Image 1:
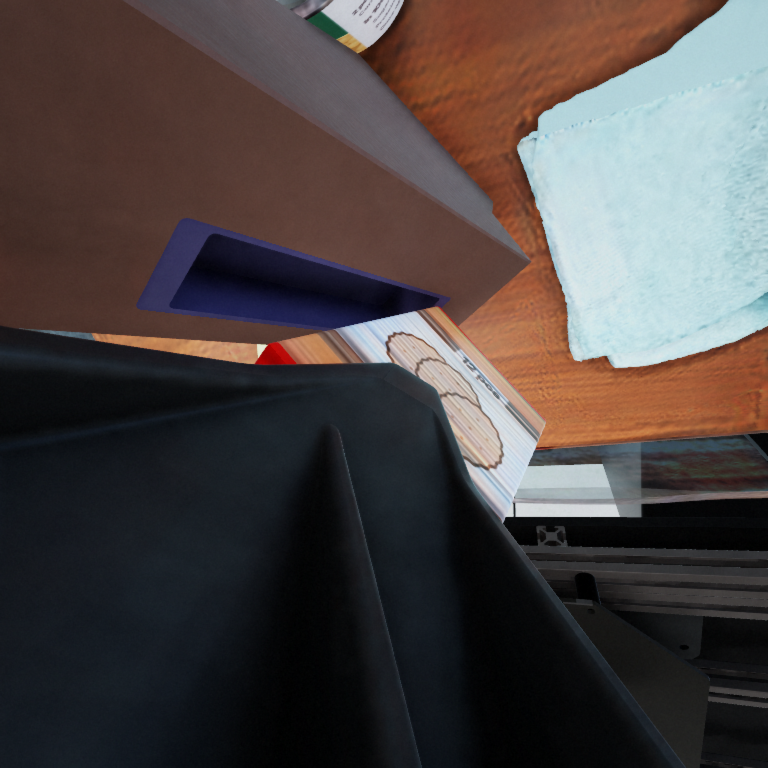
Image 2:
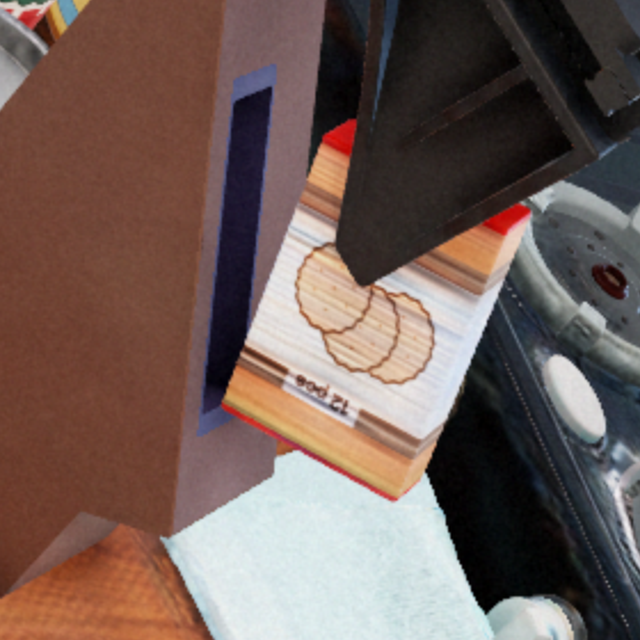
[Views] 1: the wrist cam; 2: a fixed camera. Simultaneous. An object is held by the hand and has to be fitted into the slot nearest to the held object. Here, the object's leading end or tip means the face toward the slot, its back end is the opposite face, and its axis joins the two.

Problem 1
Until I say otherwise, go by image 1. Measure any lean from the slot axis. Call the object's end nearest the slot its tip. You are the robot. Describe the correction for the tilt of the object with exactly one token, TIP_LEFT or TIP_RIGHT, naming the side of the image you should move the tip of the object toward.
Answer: TIP_RIGHT
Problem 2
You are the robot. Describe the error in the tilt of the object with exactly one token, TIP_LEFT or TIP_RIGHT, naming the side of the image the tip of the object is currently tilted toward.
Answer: TIP_LEFT
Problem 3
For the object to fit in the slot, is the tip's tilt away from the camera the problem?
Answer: No
